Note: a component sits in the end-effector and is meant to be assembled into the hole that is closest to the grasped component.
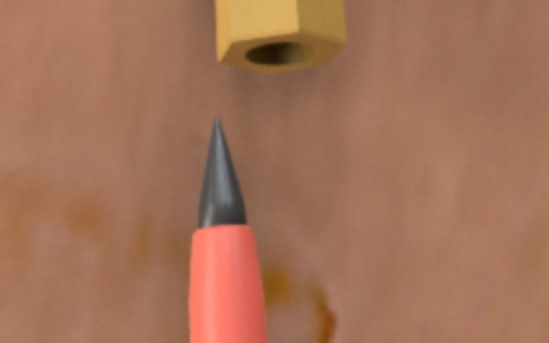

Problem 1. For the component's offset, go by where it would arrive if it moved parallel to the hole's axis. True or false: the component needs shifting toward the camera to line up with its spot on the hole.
False

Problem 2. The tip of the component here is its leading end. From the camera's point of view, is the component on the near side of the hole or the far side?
The near side.

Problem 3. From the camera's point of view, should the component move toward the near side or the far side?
Toward the far side.

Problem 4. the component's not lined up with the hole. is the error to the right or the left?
to the left

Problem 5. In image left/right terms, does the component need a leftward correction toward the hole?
No

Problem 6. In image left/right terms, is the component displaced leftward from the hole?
Yes
